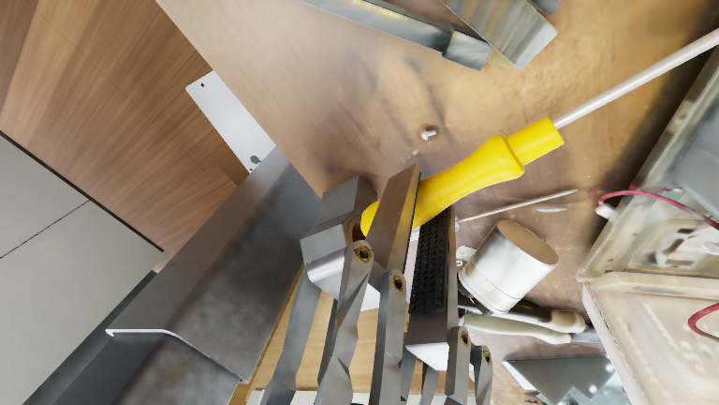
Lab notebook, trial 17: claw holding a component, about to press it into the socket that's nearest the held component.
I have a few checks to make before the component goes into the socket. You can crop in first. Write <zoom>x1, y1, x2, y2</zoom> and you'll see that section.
<zoom>280, 90, 560, 370</zoom>
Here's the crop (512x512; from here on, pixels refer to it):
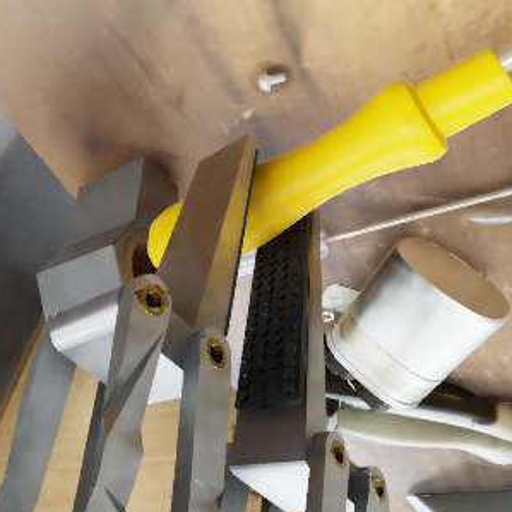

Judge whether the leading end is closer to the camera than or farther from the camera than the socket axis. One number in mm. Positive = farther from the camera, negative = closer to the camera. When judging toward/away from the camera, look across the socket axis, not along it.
-8.2

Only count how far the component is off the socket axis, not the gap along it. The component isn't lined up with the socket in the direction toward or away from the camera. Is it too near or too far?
Too near

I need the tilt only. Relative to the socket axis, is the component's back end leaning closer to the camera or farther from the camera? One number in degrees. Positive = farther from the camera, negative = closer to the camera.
-7

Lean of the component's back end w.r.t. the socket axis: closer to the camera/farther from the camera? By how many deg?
7 deg closer

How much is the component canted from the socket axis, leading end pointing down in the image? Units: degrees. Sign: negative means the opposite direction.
7

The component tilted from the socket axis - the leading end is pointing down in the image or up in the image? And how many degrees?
7 deg down

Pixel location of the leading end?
[160, 255]

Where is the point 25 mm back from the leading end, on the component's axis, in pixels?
[208, 228]

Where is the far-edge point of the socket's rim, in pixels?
[174, 270]

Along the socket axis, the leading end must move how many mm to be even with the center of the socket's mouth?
10.3 mm

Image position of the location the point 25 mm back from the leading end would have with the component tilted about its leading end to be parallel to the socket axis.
[215, 235]

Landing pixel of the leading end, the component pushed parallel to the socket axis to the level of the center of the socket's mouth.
[139, 262]
